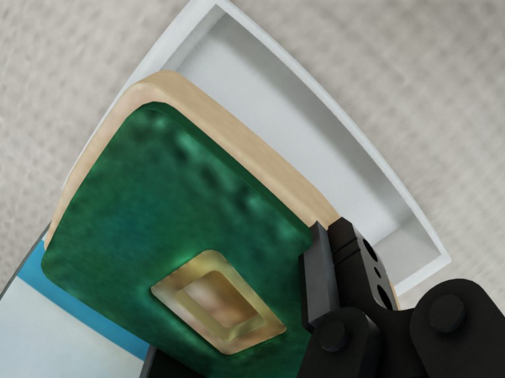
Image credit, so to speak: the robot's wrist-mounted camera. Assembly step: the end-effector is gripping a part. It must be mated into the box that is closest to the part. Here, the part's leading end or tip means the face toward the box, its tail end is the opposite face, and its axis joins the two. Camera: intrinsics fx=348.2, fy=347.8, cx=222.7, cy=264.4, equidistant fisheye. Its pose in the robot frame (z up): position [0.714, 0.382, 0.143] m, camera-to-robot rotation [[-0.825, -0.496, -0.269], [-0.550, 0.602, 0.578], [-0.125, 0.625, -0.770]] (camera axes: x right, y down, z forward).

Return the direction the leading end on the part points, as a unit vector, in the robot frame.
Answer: [0.01, -0.02, -1.00]

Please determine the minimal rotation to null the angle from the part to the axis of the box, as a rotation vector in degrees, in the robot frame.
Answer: [1, 0, 0]

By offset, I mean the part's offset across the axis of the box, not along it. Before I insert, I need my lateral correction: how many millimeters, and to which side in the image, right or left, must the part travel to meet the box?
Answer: 8 mm, right

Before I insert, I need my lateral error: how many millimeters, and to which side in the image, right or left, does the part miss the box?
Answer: 8 mm, left

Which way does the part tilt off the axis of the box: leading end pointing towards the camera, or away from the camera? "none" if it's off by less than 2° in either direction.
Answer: none

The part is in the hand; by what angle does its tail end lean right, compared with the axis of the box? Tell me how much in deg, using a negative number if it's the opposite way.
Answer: 0

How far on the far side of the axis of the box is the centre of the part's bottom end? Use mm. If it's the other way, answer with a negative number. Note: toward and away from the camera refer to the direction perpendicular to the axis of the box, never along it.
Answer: +6

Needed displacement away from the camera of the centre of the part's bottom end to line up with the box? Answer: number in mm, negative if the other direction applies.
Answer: -6

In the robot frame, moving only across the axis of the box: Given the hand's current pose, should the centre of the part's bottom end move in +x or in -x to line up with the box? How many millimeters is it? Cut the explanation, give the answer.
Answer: -x, 4 mm

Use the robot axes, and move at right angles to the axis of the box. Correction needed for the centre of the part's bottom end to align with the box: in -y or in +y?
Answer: -y
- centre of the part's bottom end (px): (237, 251)
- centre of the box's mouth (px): (265, 219)
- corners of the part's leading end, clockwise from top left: (171, 53), (407, 291), (272, 362), (58, 212)
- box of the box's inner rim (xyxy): [72, 2, 442, 348]
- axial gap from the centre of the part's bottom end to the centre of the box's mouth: 12 mm
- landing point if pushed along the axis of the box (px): (240, 231)
